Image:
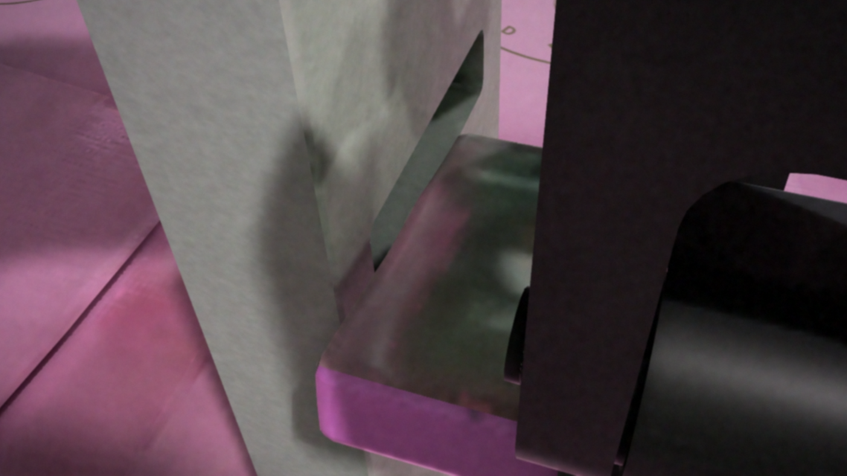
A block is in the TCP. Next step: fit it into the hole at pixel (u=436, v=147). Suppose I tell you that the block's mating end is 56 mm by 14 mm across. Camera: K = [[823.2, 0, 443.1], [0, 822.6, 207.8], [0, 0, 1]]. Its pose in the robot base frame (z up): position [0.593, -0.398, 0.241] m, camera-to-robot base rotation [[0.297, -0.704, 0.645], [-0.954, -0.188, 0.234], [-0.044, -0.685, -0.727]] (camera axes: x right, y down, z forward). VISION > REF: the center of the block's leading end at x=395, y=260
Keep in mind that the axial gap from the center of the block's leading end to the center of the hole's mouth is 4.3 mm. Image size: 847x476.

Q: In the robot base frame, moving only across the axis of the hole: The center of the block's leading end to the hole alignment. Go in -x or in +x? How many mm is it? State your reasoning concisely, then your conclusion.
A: Move down in the image ≈ -18.6 mm, along [-0.75, 0.02, -0.66]
Move away from the camera ≈ 23.6 mm, along [0.66, -0.02, -0.75]
x: -18.6 × -0.75 + 23.6 × 0.66 = 29.5 mm
=> 29.5 mm +x
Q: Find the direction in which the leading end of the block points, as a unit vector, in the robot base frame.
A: [0.01, 1.00, 0.02]
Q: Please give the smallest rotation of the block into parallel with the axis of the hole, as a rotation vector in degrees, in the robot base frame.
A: [-1, 0, -1]
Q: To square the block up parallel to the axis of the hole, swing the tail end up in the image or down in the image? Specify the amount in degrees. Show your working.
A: Leading end at x=395, y=260
10 mm back along its center line: x=462, y=277
If it were straight, that would be at x=462, y=276
The difference has a component of 0.5 px down in the image
At about 7.18 px/mm, that's 0.5 / 7.18 = 0.1 mm
Its tail end leans asin(0.1 / 10) = 1° that way, so its leading end points up in the image
=> 1 degree up
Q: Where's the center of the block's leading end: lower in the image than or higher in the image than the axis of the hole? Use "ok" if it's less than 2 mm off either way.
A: Lower
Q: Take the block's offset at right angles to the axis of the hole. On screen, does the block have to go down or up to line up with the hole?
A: Up
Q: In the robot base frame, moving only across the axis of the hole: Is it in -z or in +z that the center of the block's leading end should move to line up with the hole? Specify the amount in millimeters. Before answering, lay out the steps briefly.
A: Move down in the image ≈ -18.6 mm, along [-0.75, 0.02, -0.66]
Move away from the camera ≈ 23.6 mm, along [0.66, -0.02, -0.75]
z: -18.6 × -0.66 + 23.6 × -0.75 = -5.4 mm
=> 5.4 mm -z
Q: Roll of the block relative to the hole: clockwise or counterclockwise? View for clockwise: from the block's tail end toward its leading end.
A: Clockwise
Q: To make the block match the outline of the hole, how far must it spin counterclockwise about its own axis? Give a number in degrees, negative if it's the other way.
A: 9
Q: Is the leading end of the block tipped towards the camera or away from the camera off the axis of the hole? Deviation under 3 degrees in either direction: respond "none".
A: none
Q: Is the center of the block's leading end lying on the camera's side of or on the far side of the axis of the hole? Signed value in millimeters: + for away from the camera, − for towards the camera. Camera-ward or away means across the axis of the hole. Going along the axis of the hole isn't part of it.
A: -23.6
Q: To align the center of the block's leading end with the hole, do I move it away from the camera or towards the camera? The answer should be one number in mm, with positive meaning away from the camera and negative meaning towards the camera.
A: 23.6
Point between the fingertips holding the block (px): x=680, y=344
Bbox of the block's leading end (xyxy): [307, 127, 455, 440]
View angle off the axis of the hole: 74 degrees
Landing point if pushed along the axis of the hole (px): x=367, y=254
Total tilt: 1 degree
